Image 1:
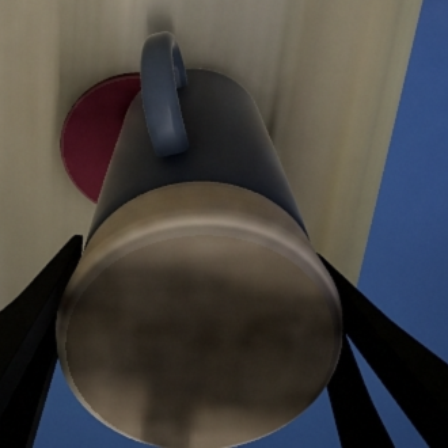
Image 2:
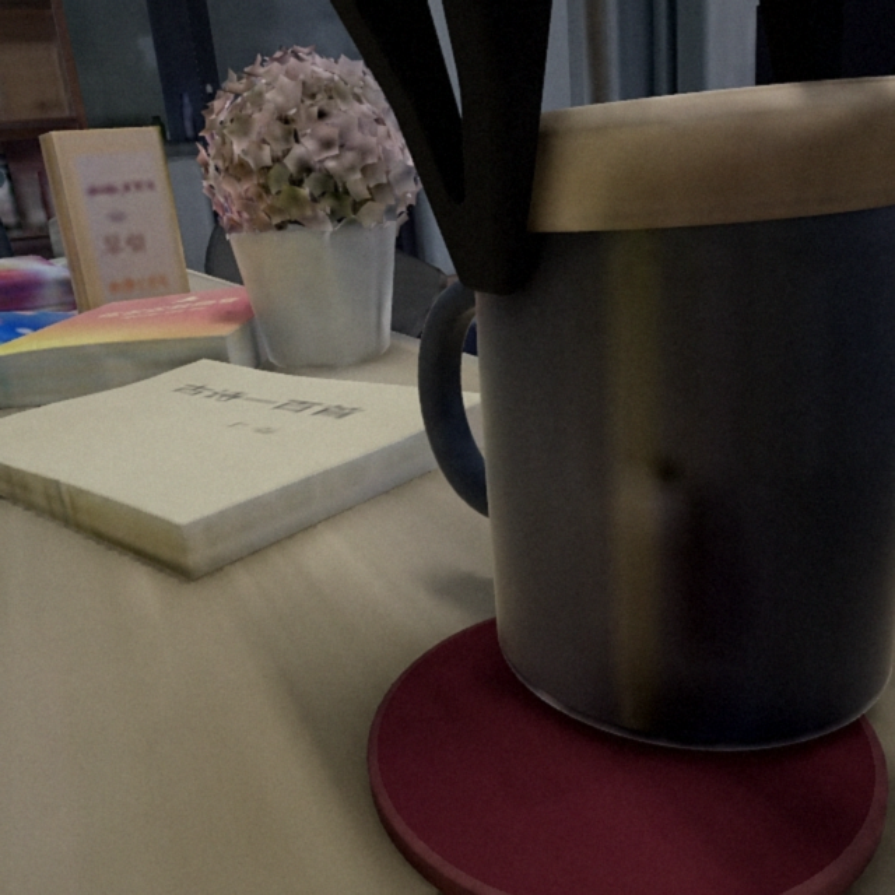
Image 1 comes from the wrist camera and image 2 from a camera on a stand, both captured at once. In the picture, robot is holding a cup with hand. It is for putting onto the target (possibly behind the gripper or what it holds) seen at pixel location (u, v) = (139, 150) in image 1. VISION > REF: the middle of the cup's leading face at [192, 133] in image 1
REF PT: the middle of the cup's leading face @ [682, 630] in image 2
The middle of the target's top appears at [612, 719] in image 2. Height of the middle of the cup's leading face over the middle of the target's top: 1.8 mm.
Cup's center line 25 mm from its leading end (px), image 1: [194, 161]
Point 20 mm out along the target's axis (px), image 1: [134, 172]
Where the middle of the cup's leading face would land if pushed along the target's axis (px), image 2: [682, 637]
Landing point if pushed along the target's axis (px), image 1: [192, 132]
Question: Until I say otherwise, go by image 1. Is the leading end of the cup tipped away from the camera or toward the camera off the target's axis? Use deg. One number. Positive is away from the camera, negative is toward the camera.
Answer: 0
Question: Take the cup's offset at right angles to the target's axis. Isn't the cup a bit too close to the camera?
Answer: Yes
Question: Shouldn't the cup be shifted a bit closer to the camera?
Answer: No
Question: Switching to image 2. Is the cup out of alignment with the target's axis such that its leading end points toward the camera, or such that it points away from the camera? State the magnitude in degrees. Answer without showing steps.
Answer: 0°
